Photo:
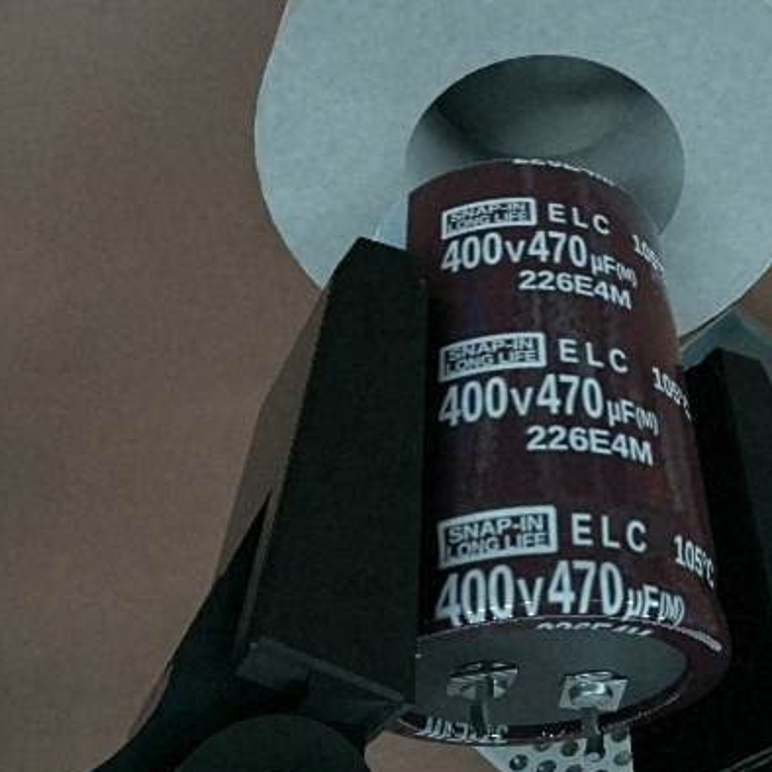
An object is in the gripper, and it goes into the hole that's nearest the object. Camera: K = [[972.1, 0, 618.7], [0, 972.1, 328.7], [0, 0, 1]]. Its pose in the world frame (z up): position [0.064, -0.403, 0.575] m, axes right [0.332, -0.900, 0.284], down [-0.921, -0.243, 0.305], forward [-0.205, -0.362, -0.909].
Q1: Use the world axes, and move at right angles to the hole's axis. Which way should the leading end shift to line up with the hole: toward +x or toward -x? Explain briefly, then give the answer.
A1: Move to the right ≈ 3.8 mm, along [0.37, -0.91, 0.19]
Move further from the camera ≈ 0.3 mm, along [-0.81, -0.41, -0.42]
x: 3.8 × 0.37 + 0.3 × -0.81 = 1.2 mm
=> +x
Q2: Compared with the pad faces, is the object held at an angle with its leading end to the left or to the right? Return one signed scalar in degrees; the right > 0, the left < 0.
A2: 0
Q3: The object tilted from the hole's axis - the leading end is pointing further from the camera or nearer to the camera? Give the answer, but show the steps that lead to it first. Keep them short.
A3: If it were straight, the object would be seen about 40° from end-on
It's seen about 47° from end-on
Its back end leans 47 - 40 = 7° further from the camera, so its leading end points nearer to the camera
=> Nearer
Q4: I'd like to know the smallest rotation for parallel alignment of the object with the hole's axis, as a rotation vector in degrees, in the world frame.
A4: [-3, 6, -1]
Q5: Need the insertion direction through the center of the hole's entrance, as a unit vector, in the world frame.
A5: [0.46, 0.00, -0.89]
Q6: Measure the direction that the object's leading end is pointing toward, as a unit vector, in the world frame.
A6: [0.56, 0.05, -0.83]
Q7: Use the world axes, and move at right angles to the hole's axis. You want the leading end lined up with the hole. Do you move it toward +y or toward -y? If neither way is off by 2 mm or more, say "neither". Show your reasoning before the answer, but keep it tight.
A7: Move to the right ≈ 3.8 mm, along [0.37, -0.91, 0.19]
Move further from the camera ≈ 0.3 mm, along [-0.81, -0.41, -0.42]
y: 3.8 × -0.91 + 0.3 × -0.41 = -3.6 mm
=> -y
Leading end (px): [518, 263]
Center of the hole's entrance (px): [546, 182]
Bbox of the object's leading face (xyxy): [370, 152, 660, 351]
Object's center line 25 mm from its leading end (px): [527, 459]
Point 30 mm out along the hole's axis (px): [560, 359]
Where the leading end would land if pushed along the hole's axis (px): [515, 182]
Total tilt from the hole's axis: 7 deg
